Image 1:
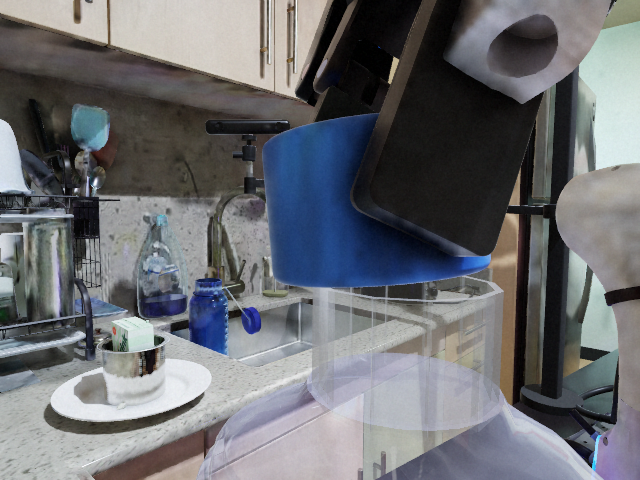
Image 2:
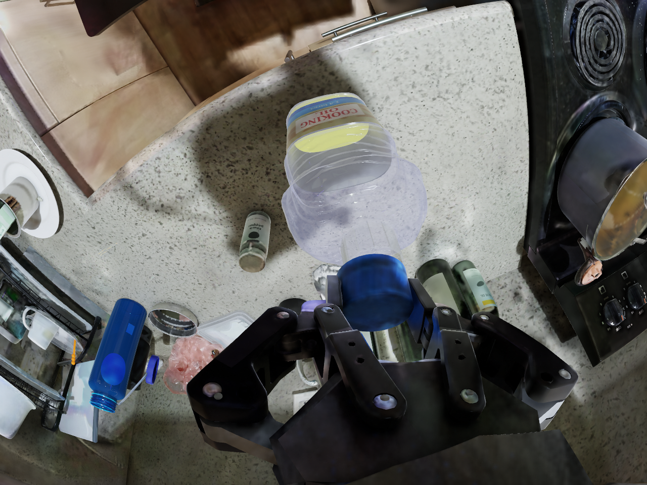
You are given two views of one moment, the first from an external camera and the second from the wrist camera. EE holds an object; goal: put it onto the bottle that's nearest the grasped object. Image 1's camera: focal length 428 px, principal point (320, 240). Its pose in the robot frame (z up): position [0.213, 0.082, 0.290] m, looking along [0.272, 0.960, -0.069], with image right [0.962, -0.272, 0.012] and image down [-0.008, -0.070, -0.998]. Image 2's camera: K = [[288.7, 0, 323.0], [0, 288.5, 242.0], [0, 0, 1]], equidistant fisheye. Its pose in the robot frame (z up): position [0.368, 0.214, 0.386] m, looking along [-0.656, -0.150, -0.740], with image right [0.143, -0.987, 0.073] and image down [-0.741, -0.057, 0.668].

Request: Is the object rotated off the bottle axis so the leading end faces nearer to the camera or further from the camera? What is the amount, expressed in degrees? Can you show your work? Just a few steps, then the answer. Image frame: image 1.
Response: Leading end at (378, 272)
20 mm back along its center line: (370, 172)
If it were straight, that would be at (381, 171)
The difference has a component of 0.1 px further from the camera
At about 0.5 px/mm, that's 0.1 / 0.5 = 0.2 mm
Its tail end leans asin(0.2 / 20) = 1° that way, so its leading end points nearer to the camera
Final answer: Nearer, 1°
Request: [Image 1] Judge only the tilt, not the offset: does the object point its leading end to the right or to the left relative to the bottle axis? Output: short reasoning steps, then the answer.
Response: Leading end at (378, 272)
20 mm back along its center line: (370, 172)
If it were straight, that would be at (381, 171)
The difference has a component of 10.3 px to the left
At about 5.12 px/mm, that's 10.3 / 5.12 = 2.0 mm
Its tail end leans asin(2.0 / 20) = 6° that way, so its leading end points to the right
Final answer: Right
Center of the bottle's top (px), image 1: (403, 282)
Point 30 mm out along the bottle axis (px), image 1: (407, 128)
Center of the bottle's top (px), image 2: (375, 268)
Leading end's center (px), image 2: (370, 275)
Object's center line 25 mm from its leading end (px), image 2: (375, 312)
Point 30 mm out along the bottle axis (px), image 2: (386, 310)
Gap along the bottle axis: 1.8 mm
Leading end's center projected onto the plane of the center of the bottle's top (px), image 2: (370, 273)
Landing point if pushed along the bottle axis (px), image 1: (378, 281)
